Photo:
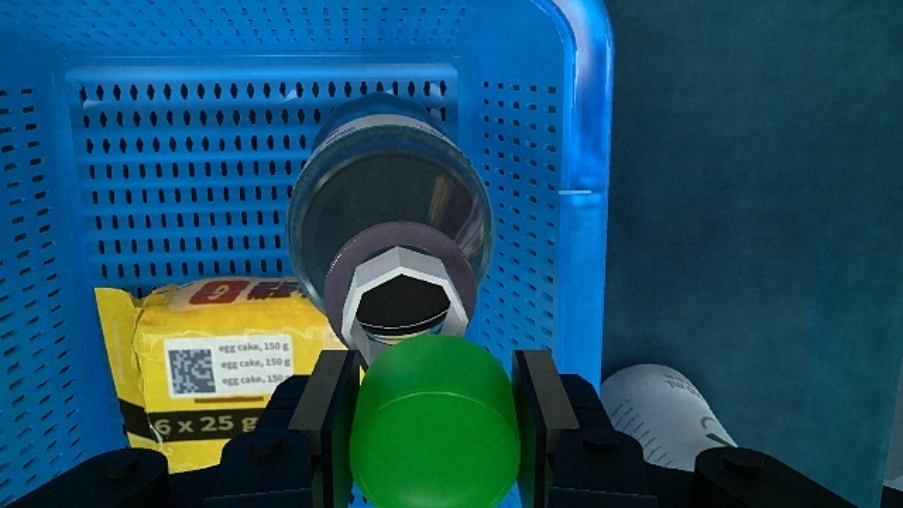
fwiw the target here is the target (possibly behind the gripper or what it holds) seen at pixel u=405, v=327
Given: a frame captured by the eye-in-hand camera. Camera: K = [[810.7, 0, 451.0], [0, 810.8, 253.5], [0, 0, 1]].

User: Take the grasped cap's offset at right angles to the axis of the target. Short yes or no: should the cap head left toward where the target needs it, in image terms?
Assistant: Yes
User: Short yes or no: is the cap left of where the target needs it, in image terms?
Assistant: No
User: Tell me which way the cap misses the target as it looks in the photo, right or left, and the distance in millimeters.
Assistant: Right, 3.3 millimeters
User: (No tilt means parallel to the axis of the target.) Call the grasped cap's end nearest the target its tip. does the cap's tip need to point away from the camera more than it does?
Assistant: yes
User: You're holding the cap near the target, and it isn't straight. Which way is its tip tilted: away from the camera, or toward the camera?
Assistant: toward
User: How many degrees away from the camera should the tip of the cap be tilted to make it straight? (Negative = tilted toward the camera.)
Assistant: 5°
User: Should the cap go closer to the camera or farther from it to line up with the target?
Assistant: Closer
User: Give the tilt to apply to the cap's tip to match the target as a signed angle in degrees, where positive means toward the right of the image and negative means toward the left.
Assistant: -6°
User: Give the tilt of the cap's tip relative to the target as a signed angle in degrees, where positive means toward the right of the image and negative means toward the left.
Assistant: +6°
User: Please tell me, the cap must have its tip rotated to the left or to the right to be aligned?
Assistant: To the left.
